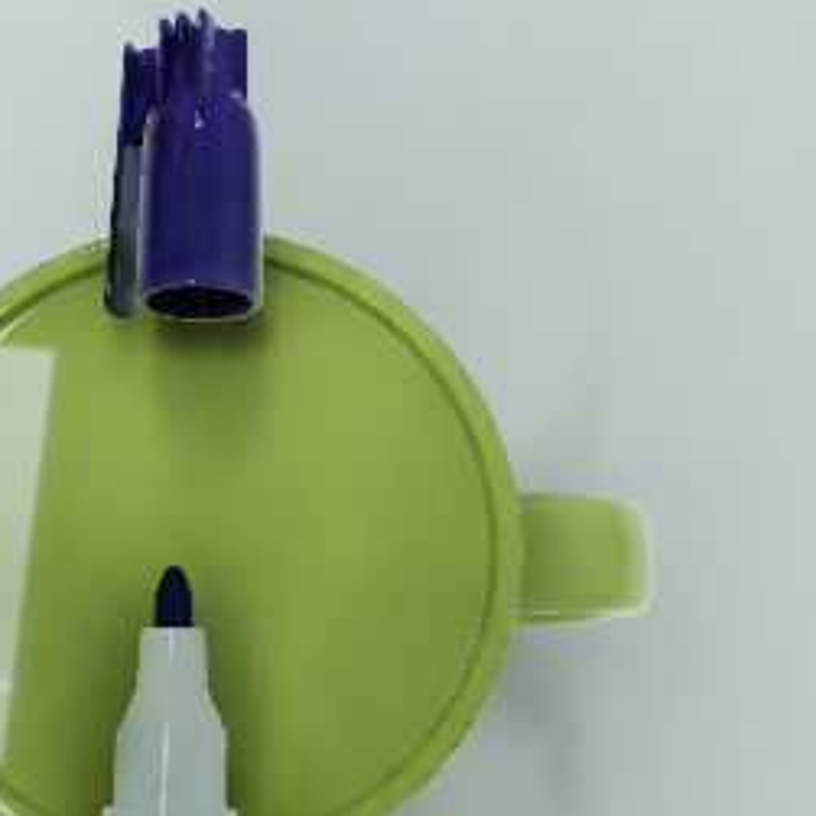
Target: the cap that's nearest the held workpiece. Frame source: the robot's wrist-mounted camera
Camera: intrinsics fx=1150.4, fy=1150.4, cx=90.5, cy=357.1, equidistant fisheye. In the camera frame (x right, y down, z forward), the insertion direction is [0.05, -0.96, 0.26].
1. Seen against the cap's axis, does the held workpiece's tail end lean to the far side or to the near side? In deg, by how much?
Near side, 1 degree
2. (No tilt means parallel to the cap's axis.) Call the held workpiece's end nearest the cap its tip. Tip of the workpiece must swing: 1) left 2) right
2
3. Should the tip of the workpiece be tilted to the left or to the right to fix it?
The tip should be tilted to the right.
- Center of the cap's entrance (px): x=198, y=303
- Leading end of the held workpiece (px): x=174, y=564
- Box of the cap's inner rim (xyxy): [145, 286, 252, 319]
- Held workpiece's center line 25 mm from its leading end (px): x=170, y=780
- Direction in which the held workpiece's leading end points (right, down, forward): [0.03, -0.96, 0.28]
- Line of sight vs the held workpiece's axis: 84 degrees
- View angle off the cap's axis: 72 degrees
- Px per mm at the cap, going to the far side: 2.5
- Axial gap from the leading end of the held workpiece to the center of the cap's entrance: 31.6 mm
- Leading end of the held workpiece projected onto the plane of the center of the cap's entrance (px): x=184, y=302
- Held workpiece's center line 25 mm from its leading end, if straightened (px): x=163, y=780
